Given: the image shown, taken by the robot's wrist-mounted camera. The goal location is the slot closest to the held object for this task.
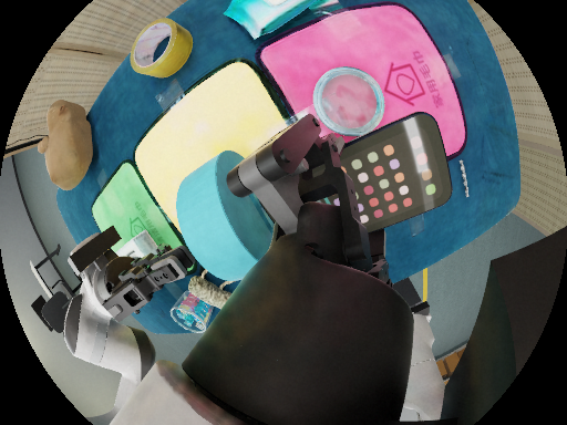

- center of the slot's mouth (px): (257, 206)
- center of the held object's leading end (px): (276, 225)
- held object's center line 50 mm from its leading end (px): (320, 207)
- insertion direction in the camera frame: [-0.88, 0.39, 0.26]
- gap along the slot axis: 12.0 mm
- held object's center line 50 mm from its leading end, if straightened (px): (322, 205)
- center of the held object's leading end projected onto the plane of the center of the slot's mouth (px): (266, 229)

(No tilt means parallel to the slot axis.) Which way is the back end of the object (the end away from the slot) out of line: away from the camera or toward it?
Toward it

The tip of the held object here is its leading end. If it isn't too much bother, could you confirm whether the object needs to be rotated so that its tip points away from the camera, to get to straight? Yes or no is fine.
No
